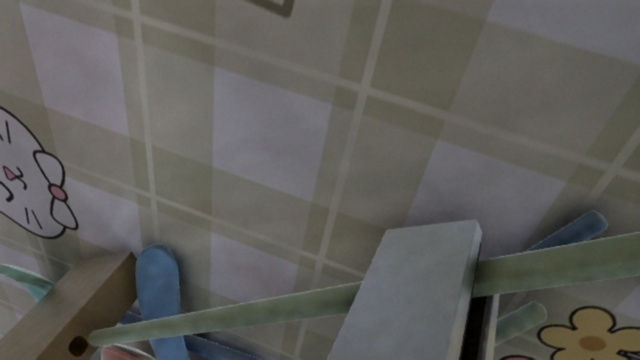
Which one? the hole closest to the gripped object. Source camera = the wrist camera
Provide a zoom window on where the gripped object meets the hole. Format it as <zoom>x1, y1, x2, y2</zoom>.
<zoom>30, 250, 140, 360</zoom>
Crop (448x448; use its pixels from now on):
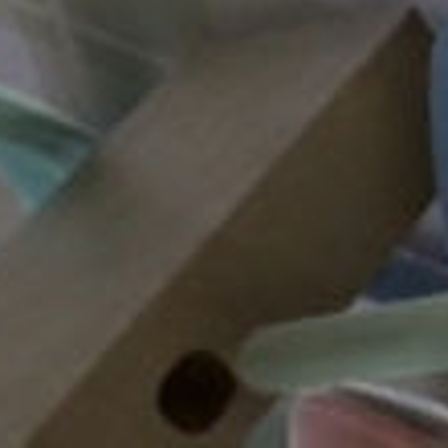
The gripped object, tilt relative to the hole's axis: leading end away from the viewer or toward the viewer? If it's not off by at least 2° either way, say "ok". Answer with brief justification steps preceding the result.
Leading end at (256,361)
10 mm back along its center line: (334,349)
If it were straight, that would be at (327,357)
The difference has a component of 6.6 px away from the viewer
At about 10.81 px/mm, that's 6.6 / 10.81 = 0.6 mm
Its back end leans asin(0.6 / 10) = 3° that way, so its leading end points toward the viewer
Answer: Toward
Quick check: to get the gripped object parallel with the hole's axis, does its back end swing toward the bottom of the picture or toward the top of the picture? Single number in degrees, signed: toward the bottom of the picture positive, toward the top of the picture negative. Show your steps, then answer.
Leading end at (256,361)
10 mm back along its center line: (334,349)
If it were straight, that would be at (327,357)
The difference has a component of 8.1 px toward the top of the picture
At about 12.62 px/mm, that's 8.1 / 12.62 = 0.6 mm
Its back end leans asin(0.6 / 10) = 3° that way, so its leading end points toward the bottom of the picture
Answer: 3
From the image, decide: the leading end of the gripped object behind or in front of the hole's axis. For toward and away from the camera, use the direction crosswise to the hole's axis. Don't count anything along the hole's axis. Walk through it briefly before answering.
Leading end at (256,361), hole at (197,391)
Gap along the axis ≈ 5.2 mm
Pushed straight in, it lands at (221,363)
Its miss has a component of 21.6 px away from the viewer
Scale that way ≈ 11.0 px/mm
Offset = 21.6 / 11.0 = 2.0 mm
Answer: Behind
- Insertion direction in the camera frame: [-0.84, 0.20, 0.51]
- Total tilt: 5°
